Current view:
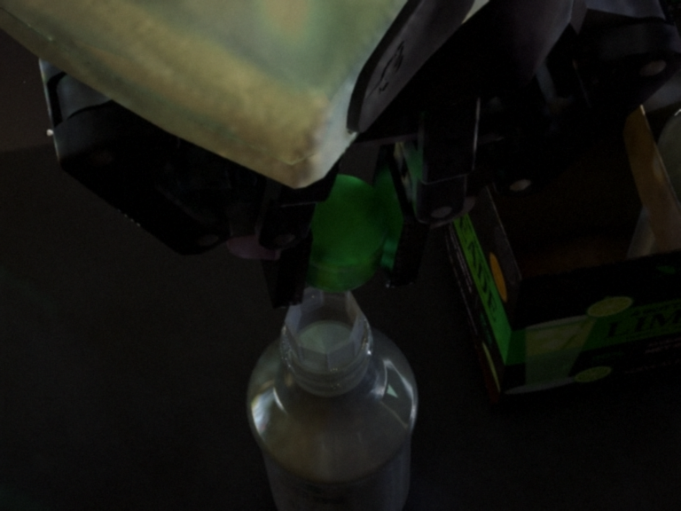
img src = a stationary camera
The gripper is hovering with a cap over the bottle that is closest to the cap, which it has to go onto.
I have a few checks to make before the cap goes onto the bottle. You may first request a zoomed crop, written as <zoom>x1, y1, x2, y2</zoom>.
<zoom>160, 150, 470, 460</zoom>
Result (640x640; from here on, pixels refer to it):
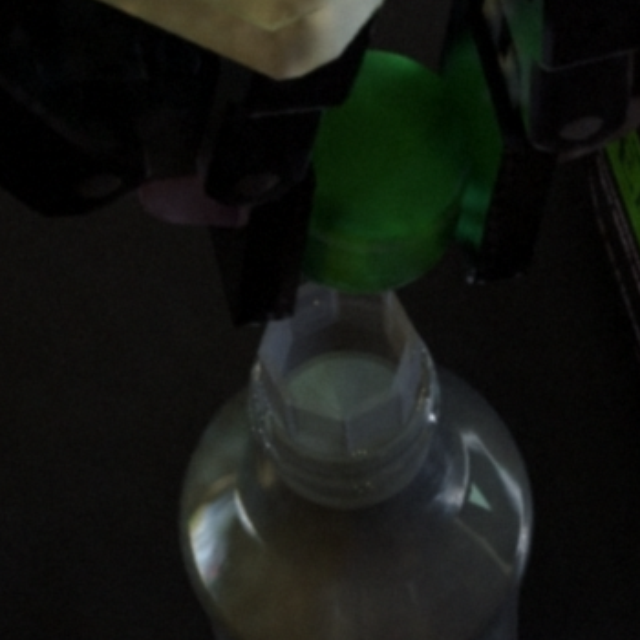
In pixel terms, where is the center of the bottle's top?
(338, 345)
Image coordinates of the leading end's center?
(357, 202)
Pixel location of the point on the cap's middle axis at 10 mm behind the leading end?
(365, 167)
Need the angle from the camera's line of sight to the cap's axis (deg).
26
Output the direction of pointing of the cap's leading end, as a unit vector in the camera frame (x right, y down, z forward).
[-0.10, 0.42, 0.90]
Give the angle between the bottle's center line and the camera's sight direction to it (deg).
21
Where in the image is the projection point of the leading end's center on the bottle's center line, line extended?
(334, 306)
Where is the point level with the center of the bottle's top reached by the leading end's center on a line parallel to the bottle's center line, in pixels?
(360, 244)
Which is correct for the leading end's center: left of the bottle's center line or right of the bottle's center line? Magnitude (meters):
0.0039 m right
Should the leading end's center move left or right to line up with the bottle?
Left
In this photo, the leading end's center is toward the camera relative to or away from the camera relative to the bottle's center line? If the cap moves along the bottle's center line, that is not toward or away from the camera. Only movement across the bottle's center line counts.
Away
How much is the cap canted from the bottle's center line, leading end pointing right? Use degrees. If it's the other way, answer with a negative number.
-7
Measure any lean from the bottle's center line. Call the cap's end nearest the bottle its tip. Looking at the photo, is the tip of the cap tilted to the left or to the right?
To the left.
